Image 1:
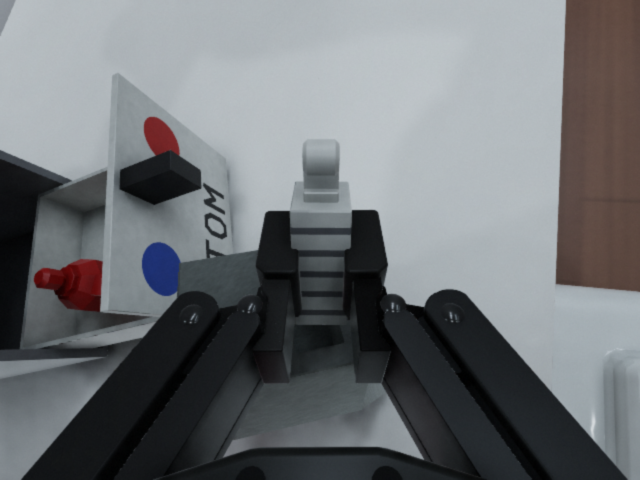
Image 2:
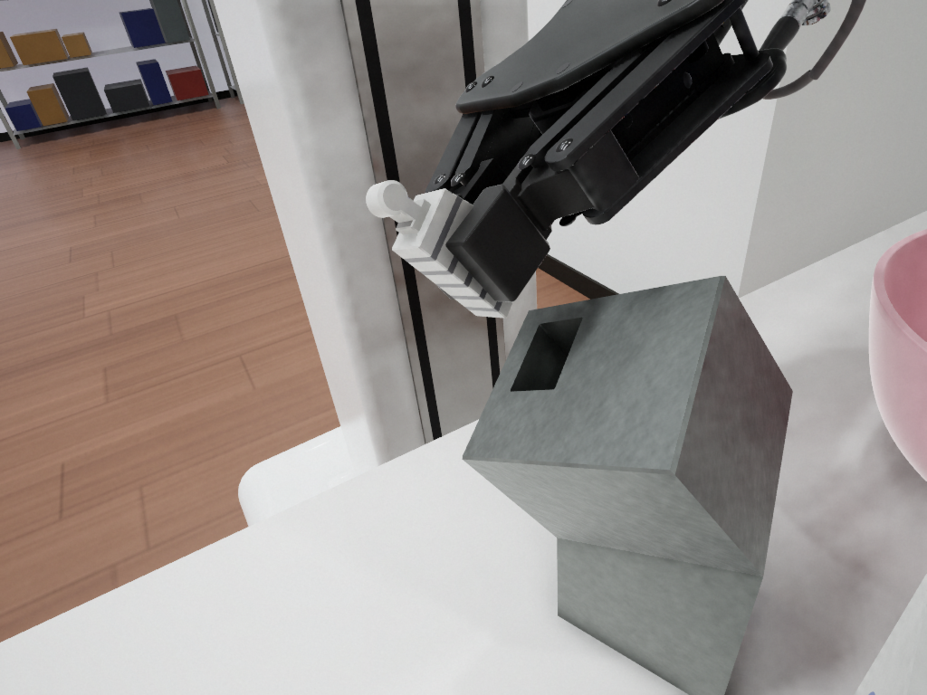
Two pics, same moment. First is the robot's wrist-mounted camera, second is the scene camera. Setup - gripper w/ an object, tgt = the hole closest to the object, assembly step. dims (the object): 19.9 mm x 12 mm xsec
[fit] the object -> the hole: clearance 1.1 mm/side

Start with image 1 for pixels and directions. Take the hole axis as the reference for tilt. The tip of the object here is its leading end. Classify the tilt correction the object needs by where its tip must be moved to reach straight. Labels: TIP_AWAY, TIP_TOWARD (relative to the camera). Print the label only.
TIP_AWAY
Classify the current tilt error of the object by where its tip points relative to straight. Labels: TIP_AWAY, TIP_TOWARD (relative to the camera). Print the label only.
TIP_TOWARD
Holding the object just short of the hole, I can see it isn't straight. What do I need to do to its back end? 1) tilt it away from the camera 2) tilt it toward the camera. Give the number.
2
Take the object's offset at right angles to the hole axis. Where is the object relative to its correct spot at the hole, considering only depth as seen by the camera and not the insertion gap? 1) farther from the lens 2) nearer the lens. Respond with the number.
2
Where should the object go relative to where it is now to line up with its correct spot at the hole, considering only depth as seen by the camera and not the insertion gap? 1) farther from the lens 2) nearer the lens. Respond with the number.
1
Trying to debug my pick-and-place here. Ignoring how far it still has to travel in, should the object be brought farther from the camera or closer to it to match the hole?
Farther
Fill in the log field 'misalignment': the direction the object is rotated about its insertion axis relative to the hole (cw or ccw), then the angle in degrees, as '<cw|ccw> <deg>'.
cw 13
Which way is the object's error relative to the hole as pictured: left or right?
Right
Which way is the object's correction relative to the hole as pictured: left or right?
Left
